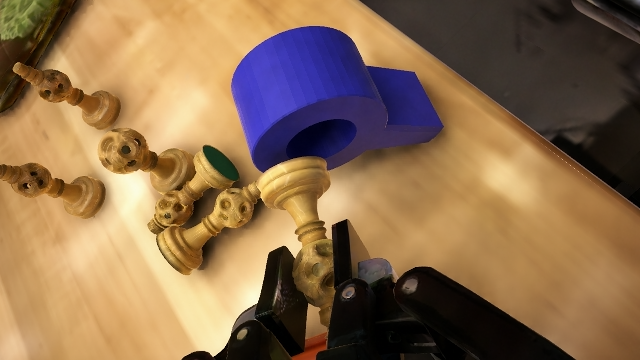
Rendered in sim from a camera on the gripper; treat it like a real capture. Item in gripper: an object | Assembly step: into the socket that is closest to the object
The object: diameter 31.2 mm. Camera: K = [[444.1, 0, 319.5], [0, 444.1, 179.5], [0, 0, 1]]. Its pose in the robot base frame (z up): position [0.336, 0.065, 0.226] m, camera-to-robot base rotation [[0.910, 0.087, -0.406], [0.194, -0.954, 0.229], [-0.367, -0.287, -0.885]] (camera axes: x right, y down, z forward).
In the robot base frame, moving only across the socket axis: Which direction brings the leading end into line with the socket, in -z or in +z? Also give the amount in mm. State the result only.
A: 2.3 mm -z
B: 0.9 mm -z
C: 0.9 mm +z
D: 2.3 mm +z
A
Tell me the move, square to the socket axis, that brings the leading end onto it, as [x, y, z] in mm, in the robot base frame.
[14.3, 8.9, -2.3]
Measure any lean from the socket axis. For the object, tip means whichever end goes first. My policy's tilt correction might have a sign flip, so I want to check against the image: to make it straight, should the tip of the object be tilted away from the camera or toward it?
The tip should be tilted away from the camera.
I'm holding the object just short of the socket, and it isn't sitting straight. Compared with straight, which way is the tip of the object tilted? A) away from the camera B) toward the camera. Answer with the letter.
B
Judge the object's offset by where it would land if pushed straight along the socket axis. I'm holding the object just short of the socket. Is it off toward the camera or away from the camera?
It's off away from the camera.
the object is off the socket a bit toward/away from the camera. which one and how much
away, 2.1 mm
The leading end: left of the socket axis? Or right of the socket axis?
Left
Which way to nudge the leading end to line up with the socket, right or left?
Right
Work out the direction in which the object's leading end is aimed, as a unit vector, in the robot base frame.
[-0.51, 0.86, 0.06]
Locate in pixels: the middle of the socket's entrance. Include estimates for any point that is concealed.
[321, 141]
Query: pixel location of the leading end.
[291, 174]
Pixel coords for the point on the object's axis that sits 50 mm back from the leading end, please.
[330, 288]
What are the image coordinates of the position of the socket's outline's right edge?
[356, 129]
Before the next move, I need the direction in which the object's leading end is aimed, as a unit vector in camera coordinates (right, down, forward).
[-0.32, -0.88, 0.35]
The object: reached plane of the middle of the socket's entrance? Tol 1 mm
No
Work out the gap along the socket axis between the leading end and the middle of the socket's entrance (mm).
8.8 mm
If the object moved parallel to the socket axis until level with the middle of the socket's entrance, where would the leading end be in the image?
[285, 157]
